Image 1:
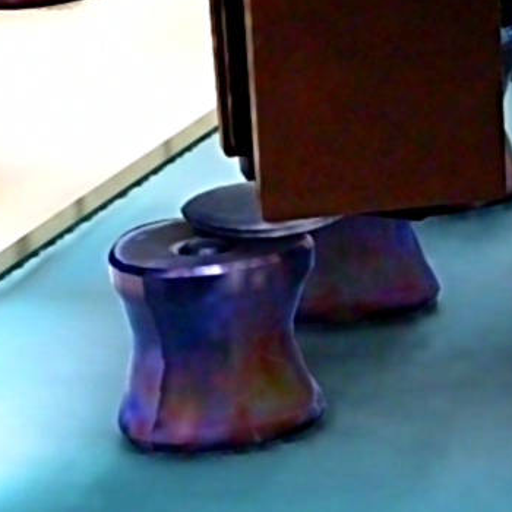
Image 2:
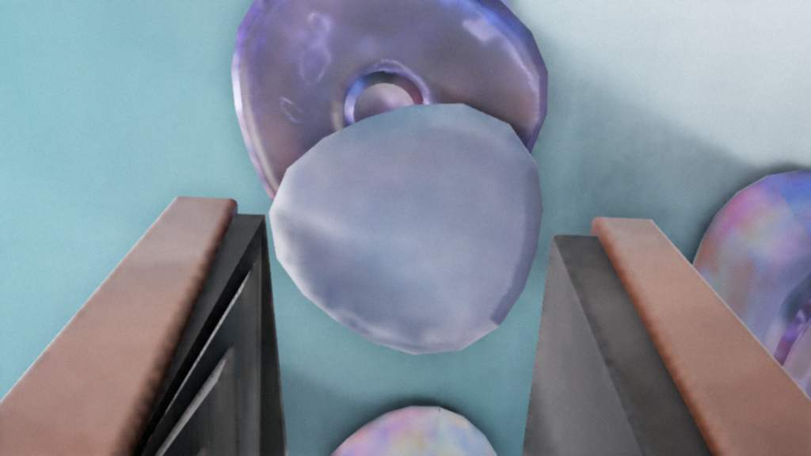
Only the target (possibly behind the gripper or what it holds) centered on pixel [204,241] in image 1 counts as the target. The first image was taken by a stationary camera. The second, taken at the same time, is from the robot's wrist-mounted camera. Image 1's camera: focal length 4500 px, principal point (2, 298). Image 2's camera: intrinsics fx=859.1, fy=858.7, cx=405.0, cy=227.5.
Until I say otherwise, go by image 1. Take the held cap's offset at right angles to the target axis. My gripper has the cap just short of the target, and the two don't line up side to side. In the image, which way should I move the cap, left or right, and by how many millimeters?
Left, 7.7 mm
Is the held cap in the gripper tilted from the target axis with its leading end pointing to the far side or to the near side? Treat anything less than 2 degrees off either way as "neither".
neither
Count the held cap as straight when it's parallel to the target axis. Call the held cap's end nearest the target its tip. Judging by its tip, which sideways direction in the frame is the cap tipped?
Right
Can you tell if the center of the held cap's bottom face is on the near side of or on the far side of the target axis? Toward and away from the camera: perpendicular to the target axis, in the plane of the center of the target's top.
far side
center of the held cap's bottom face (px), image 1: (271, 212)
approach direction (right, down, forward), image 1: [0.08, 0.96, 0.27]
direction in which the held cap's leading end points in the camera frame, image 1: [0.11, 0.96, 0.27]
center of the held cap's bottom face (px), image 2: (412, 228)
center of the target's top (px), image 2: (383, 115)
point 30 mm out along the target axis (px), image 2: (379, 323)
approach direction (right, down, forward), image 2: [-0.02, -0.41, 0.91]
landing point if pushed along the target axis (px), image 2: (412, 217)
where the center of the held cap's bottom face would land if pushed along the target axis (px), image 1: (272, 229)
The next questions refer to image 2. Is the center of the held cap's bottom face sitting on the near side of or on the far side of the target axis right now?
far side
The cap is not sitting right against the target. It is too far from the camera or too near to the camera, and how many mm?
Too far from the camera, by 8.2 mm.
